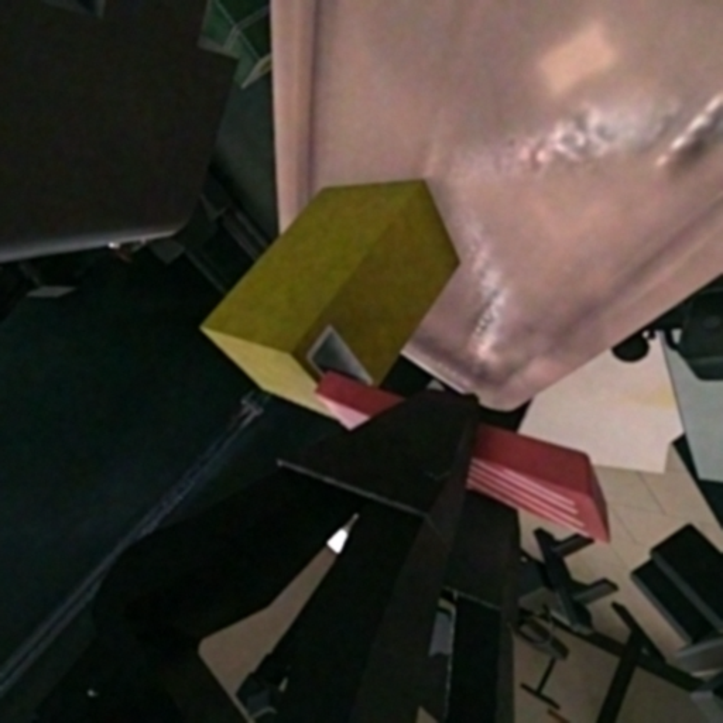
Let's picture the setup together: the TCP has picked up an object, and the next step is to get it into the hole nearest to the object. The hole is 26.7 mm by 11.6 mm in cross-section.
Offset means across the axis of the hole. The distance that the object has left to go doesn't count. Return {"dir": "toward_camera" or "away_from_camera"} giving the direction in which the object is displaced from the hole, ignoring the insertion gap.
{"dir": "toward_camera"}

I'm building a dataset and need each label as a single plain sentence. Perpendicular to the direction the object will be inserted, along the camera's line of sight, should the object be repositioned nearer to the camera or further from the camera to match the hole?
It should be repositioned further from the camera.

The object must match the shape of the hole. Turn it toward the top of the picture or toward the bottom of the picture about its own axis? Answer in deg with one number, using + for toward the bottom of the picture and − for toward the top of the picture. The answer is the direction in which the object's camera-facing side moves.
-1.4

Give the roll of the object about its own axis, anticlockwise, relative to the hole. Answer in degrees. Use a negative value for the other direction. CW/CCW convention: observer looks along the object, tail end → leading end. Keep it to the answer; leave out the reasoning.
1.4

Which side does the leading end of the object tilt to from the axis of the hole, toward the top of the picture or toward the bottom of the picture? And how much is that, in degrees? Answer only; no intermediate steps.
up, 0.4°

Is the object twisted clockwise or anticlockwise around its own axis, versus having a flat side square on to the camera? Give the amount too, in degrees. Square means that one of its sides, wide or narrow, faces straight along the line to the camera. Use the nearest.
clockwise, 18.4°

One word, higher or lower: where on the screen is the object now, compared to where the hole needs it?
lower

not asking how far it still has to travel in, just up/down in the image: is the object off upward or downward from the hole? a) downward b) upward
a

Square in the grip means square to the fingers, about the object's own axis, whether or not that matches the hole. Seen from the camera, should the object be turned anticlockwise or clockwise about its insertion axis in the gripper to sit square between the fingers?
Clockwise

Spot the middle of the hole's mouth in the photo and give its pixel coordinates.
(341, 370)

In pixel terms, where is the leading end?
(340, 402)

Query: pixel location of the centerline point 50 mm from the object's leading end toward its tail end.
(479, 456)

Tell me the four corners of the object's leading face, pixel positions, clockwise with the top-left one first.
(327, 368), (366, 411), (352, 433), (311, 392)

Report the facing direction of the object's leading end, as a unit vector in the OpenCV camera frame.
[-0.69, -0.20, 0.69]

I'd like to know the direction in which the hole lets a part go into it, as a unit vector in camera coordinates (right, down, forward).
[-0.70, -0.19, 0.68]

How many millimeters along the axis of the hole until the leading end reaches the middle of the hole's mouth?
8.7 mm

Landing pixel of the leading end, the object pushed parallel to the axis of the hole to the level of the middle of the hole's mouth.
(322, 395)

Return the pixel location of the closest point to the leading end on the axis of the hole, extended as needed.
(360, 375)
